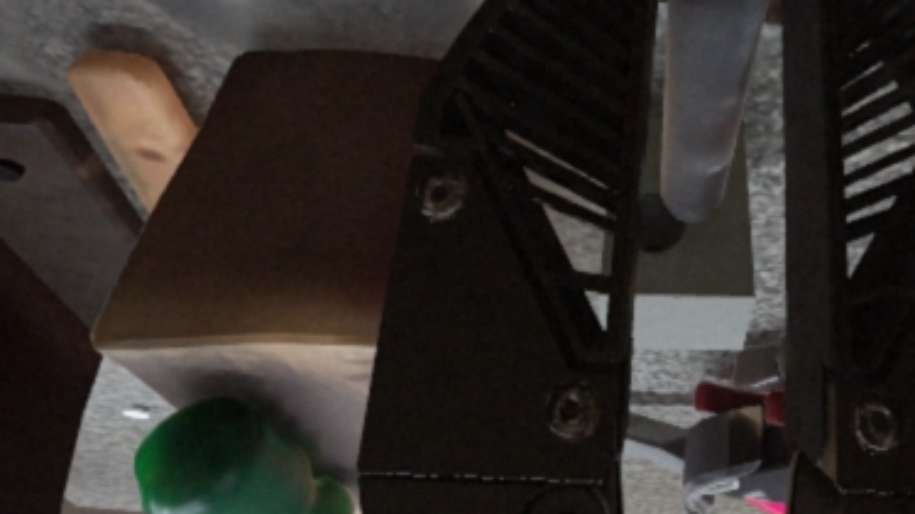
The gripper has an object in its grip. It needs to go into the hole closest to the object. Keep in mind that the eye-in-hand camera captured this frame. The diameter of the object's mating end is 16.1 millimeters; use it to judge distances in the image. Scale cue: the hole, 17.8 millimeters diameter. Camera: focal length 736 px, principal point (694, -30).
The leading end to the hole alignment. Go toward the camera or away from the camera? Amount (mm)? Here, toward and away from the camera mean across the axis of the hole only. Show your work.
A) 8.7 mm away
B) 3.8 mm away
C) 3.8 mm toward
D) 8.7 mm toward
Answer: Leading end at (691, 195), hole at (654, 221)
Gap along the axis ≈ 21.5 mm
Pushed straight in, it lands at (687, 236)
Its miss has a component of 12.9 px toward the camera
Scale that way ≈ 3.4 px/mm
Offset = 12.9 / 3.4 = 3.8 mm
Final answer: B
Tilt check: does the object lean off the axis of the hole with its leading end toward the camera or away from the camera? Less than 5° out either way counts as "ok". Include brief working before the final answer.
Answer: If it were straight, the object would be seen about 30° from end-on
It's seen about 22° from end-on
Its back end leans 30 - 22 = 8° toward the camera, so its leading end points away from the camera
Final answer: Away
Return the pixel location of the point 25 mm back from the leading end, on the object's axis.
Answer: (697, 152)
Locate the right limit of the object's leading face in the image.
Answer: (720, 197)
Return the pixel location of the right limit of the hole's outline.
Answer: (686, 223)
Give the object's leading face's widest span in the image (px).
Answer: 58
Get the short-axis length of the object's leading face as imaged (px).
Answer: 55
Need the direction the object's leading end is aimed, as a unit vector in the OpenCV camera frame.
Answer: [-0.06, 0.63, 0.77]
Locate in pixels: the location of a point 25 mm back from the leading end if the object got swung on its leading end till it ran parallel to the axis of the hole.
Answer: (697, 138)
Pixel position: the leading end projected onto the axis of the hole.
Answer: (655, 179)
